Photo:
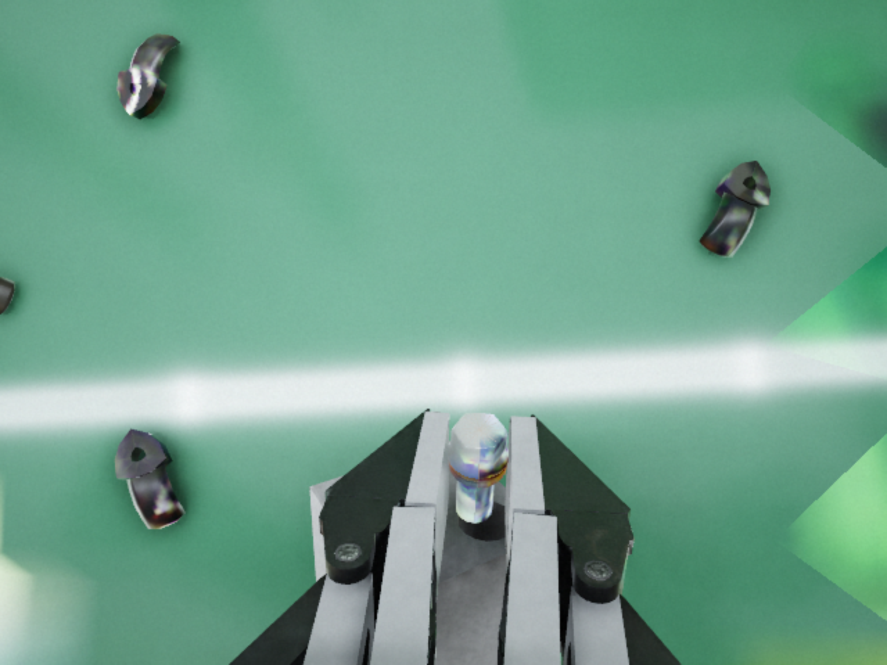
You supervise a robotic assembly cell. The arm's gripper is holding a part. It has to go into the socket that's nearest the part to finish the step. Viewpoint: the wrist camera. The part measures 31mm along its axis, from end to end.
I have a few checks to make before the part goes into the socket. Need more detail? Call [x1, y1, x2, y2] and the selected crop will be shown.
[330, 330, 580, 580]
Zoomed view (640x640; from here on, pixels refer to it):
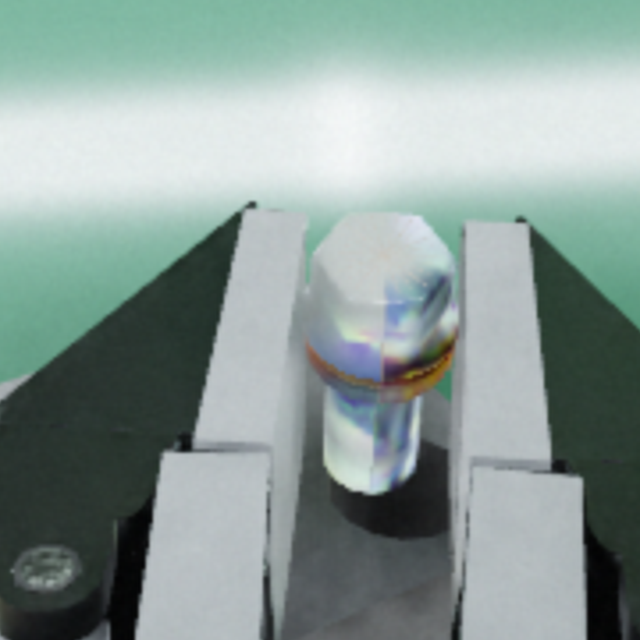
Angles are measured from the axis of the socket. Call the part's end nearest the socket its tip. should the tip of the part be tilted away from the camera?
no
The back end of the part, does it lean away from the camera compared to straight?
No
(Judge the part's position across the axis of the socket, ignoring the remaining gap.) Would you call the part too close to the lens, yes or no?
No
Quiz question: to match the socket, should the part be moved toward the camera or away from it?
Toward it
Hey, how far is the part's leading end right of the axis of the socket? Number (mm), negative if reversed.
-4
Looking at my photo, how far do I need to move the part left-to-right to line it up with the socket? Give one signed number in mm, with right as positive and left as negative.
+4 mm
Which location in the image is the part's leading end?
(369, 459)
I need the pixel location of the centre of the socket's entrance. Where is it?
(402, 485)
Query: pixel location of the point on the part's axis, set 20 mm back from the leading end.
(378, 332)
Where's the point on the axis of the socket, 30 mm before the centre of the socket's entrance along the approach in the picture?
(421, 242)
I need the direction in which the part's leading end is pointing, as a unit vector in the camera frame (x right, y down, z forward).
[-0.01, 0.78, 0.62]
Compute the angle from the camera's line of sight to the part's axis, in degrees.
37
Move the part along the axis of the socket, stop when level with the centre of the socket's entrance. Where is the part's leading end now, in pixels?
(368, 470)
